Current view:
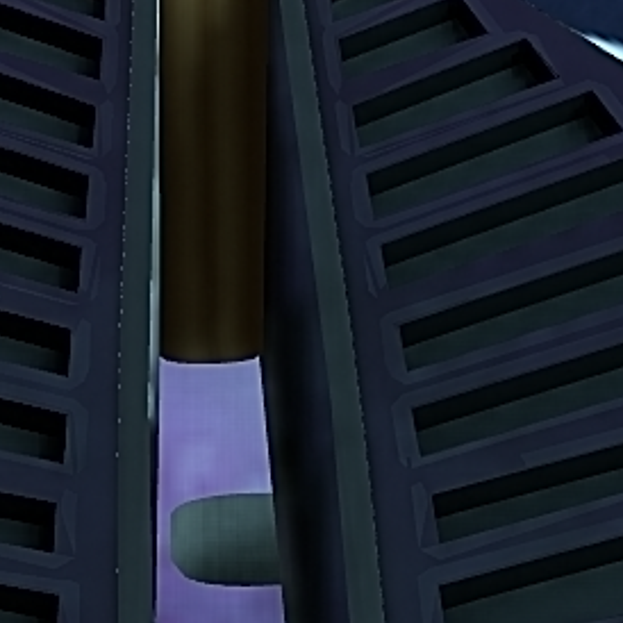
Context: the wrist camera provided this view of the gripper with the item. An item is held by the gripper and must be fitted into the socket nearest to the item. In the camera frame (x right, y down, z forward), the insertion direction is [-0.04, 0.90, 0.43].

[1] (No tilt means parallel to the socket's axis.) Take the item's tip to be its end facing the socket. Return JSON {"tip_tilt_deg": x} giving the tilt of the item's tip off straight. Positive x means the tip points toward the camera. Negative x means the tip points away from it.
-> {"tip_tilt_deg": 4.2}
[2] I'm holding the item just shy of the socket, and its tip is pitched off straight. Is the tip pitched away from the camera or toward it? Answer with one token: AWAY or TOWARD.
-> TOWARD
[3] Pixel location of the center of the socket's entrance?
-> [260, 537]
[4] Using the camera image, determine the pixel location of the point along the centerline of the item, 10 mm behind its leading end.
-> [211, 184]
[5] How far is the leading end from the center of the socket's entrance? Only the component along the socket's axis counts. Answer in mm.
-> 12.6 mm
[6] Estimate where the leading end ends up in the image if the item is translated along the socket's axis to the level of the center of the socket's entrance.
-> [209, 533]
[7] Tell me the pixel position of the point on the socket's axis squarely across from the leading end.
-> [263, 354]
